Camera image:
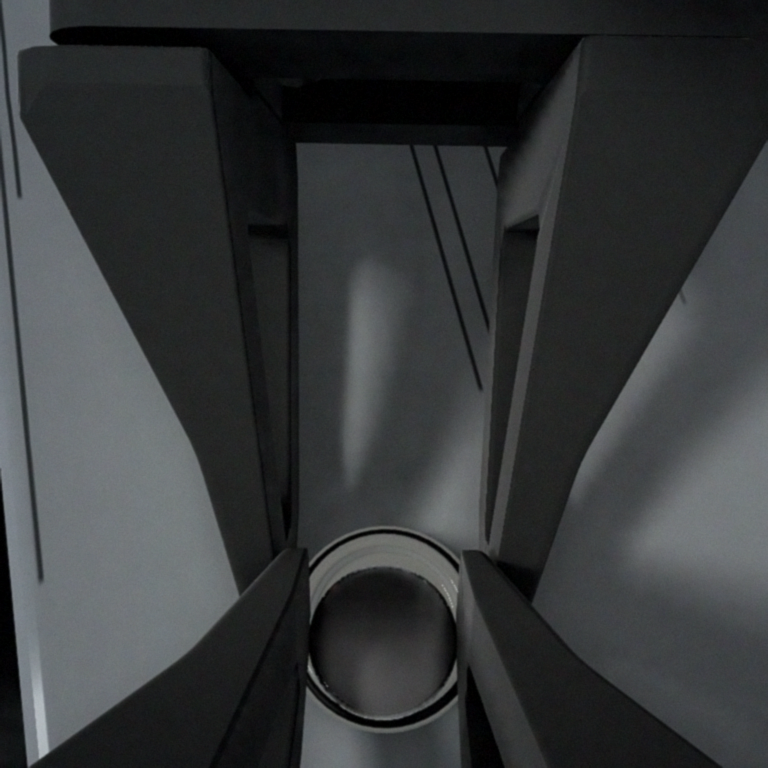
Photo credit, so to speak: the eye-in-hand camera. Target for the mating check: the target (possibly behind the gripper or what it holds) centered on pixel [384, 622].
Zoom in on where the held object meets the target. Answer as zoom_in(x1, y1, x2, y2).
zoom_in(210, 428, 550, 768)
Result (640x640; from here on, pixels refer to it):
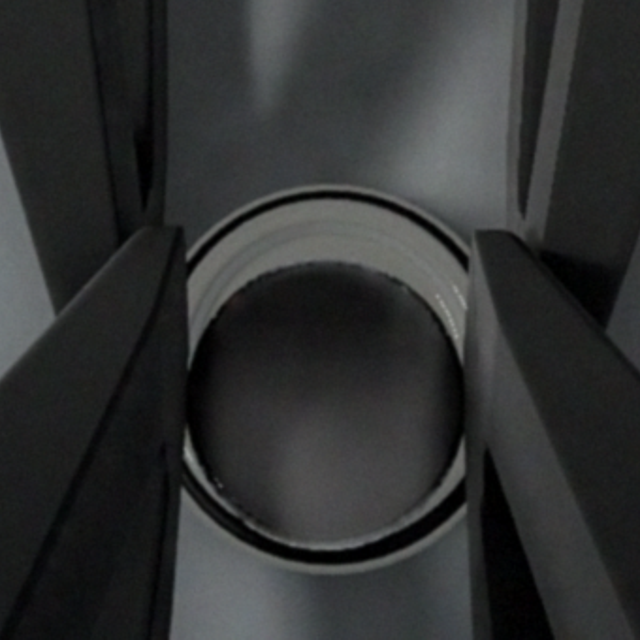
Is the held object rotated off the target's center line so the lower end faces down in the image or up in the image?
down
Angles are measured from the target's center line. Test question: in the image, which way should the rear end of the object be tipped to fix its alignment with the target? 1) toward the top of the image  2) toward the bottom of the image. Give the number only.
2
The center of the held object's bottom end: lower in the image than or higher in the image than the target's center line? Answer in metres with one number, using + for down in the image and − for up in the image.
0.0028
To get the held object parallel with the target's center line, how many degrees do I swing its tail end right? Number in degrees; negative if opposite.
-1
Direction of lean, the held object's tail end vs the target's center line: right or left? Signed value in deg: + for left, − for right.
-1
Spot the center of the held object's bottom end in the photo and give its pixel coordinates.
(325, 402)
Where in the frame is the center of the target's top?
(329, 365)
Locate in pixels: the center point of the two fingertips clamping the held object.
(327, 296)
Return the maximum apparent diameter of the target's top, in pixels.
350
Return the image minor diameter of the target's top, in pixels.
335
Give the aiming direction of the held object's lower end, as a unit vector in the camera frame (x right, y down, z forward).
[-0.01, 0.41, 0.91]
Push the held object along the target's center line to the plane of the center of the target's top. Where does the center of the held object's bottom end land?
(326, 404)
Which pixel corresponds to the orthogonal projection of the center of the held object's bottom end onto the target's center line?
(328, 362)
